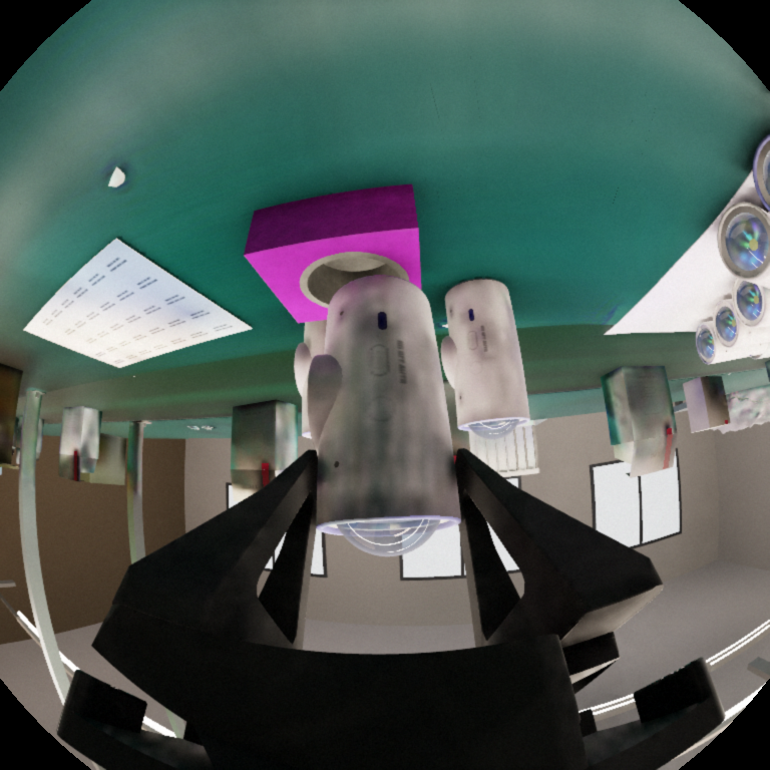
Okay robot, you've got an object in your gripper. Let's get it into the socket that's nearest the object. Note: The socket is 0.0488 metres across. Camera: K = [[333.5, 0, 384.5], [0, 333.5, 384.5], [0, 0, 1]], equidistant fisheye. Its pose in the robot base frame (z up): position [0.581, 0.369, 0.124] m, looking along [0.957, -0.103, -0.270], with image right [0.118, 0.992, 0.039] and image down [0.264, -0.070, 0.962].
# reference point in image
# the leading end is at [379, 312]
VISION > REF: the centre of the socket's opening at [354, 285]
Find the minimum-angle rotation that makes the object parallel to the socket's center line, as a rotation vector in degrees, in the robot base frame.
[2, 16, 0]
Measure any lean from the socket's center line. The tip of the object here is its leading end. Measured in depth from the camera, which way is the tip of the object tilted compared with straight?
Away from the camera
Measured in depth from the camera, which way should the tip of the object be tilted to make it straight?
Toward the camera
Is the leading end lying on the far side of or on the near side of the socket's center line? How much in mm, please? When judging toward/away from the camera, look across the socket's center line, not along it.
Near side, 8 mm
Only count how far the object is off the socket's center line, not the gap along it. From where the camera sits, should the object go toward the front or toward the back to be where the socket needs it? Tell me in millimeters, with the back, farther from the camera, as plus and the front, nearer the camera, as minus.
+8 mm
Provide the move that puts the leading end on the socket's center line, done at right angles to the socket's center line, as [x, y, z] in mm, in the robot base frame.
[6.3, -13.0, 0.0]
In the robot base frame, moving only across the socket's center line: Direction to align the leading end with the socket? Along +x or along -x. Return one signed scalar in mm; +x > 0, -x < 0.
6
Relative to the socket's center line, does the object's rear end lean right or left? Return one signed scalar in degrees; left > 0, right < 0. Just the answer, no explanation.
0.4
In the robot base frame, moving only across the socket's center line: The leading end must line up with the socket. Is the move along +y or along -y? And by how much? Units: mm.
-y, 13 mm
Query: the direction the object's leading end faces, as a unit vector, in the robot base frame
[0.27, -0.04, -0.96]
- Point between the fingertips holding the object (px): [387, 463]
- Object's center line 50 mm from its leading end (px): [383, 407]
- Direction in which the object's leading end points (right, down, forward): [-0.04, -0.85, 0.52]
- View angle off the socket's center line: 57.2 deg
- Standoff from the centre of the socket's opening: 21 mm
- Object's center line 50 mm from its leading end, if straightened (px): [383, 418]
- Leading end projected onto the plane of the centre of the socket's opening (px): [377, 276]
